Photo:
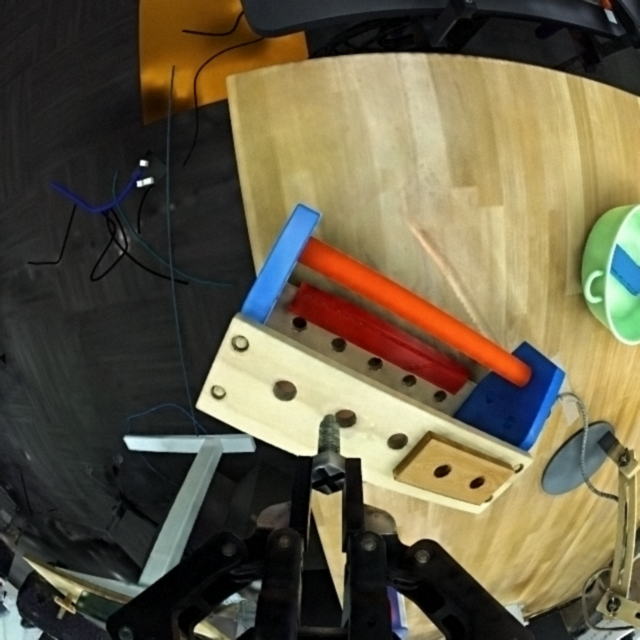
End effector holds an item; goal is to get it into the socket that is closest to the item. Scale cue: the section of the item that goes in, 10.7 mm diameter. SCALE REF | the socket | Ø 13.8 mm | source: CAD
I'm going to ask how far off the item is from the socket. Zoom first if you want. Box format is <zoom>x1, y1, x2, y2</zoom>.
<zoom>260, 360, 390, 490</zoom>
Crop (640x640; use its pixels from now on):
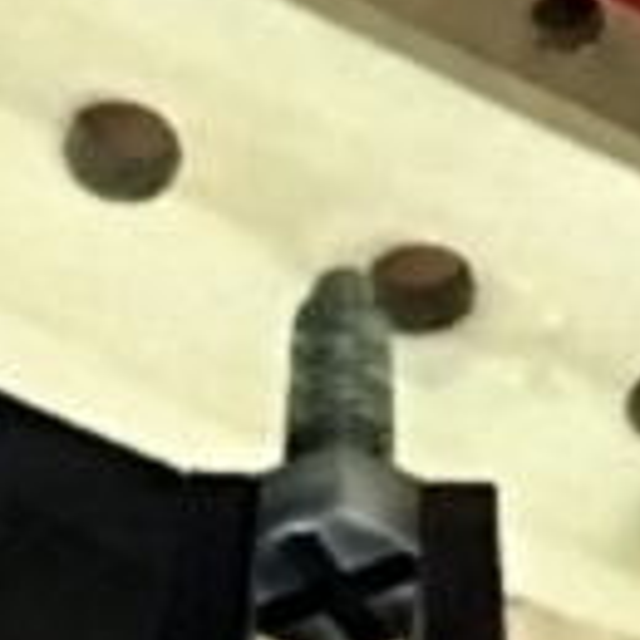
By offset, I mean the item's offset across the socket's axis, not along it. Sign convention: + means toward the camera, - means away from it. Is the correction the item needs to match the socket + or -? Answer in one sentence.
The correction is -.
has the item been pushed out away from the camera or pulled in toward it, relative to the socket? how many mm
pulled in toward the camera, 8.4 mm
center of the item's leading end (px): [342, 291]
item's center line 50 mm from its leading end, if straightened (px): [339, 614]
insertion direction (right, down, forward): [0.03, -0.33, 0.94]
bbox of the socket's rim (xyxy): [362, 245, 475, 334]
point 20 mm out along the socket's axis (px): [425, 394]
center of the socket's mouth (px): [419, 290]
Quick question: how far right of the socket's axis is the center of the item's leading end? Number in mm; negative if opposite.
-9.1
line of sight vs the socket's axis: 37°
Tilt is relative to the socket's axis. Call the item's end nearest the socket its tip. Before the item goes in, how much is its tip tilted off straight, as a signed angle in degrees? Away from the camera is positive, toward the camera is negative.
+5°
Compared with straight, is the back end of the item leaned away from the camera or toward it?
Toward the camera
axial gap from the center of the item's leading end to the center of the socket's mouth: 10.8 mm
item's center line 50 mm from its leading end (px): [335, 583]
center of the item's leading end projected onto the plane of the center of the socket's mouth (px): [343, 238]
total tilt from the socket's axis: 5°
